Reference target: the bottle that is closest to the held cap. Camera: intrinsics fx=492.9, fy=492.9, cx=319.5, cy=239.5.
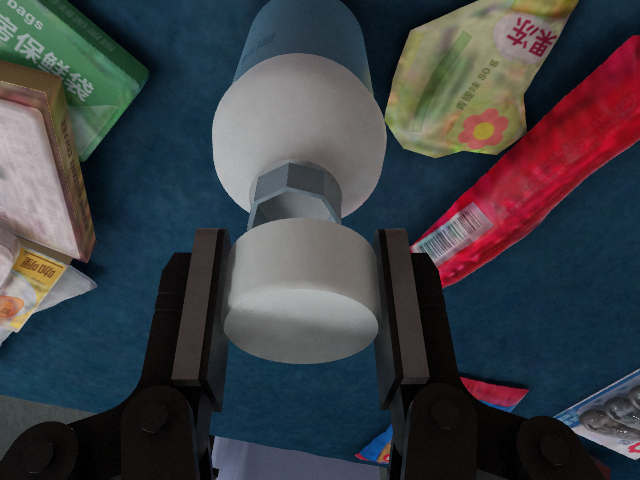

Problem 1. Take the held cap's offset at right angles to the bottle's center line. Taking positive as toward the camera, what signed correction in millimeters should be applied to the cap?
-16.3 mm
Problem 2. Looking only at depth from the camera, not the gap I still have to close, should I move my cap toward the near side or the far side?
Toward the far side.
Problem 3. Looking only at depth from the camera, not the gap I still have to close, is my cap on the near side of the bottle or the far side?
It's on the near side.
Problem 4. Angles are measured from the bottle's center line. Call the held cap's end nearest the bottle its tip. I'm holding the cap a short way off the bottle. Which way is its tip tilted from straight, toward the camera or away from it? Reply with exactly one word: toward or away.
toward
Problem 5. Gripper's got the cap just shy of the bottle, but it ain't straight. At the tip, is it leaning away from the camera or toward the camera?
Toward
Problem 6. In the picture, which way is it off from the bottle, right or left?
right
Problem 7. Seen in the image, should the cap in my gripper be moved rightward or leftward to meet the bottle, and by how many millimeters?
Leftward, 3.2 mm
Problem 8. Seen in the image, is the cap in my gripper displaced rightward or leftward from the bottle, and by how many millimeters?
Rightward, 3.2 mm
